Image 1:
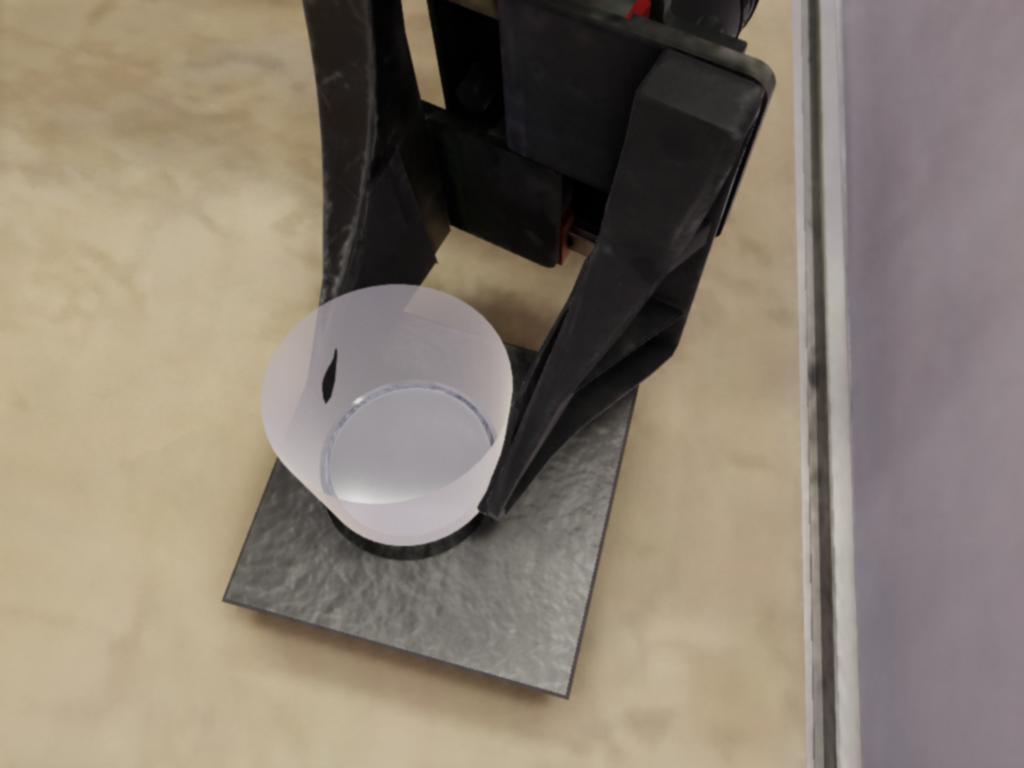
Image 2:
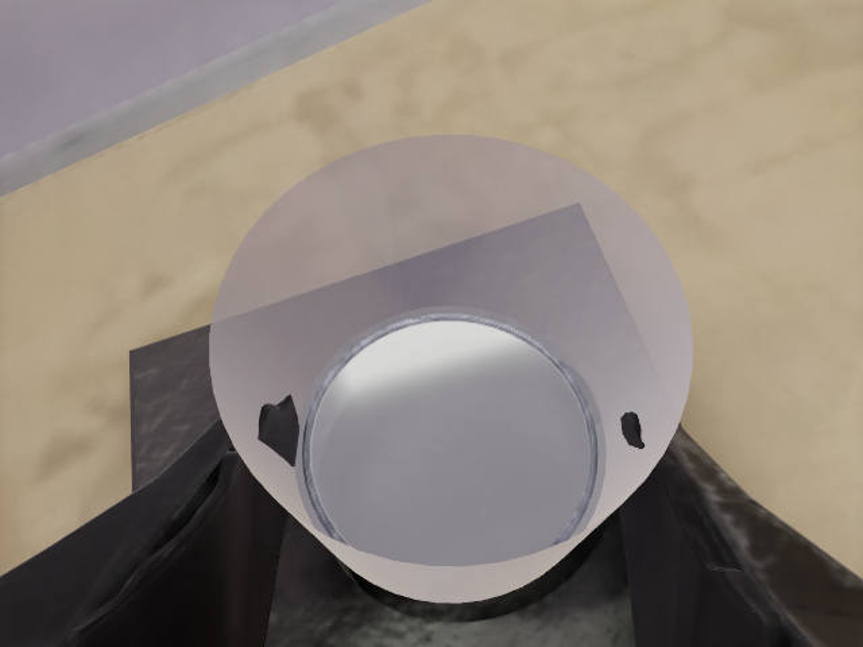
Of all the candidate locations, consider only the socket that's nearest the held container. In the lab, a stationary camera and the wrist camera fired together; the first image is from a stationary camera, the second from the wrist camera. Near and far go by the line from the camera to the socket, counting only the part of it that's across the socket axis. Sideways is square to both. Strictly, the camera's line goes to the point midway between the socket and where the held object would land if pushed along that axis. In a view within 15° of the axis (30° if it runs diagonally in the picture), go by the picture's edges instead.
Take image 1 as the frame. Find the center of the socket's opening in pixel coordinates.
(409, 467)

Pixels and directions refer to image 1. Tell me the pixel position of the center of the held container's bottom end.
(410, 459)

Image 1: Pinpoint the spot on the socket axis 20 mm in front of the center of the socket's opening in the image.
(408, 454)

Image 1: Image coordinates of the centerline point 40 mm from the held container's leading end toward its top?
(391, 395)

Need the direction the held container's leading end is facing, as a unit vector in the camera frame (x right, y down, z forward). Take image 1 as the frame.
[0.00, 0.49, 0.87]

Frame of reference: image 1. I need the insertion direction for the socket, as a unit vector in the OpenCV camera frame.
[-0.12, 0.30, 0.95]

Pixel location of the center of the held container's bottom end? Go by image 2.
(449, 445)

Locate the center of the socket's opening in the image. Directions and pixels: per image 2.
(462, 466)

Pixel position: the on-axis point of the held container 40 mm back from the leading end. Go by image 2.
(449, 342)

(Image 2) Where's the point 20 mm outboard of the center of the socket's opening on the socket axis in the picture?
(439, 414)

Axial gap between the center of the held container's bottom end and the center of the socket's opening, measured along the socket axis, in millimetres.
10 mm

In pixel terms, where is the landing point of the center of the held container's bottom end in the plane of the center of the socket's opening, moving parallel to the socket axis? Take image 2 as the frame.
(461, 469)

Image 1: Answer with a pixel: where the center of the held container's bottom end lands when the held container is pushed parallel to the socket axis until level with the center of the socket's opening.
(411, 466)

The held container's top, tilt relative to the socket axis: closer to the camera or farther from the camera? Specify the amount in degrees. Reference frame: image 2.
Closer, 11°

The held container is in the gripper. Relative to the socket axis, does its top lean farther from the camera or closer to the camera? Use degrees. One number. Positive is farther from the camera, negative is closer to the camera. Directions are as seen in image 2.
-11

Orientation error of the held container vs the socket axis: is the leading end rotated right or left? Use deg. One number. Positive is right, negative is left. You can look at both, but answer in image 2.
-8

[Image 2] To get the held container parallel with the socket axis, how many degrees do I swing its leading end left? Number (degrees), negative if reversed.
-8

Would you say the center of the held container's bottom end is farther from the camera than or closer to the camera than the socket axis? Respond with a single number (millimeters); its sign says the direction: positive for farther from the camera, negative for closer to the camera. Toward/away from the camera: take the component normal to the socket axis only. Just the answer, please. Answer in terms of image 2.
-1
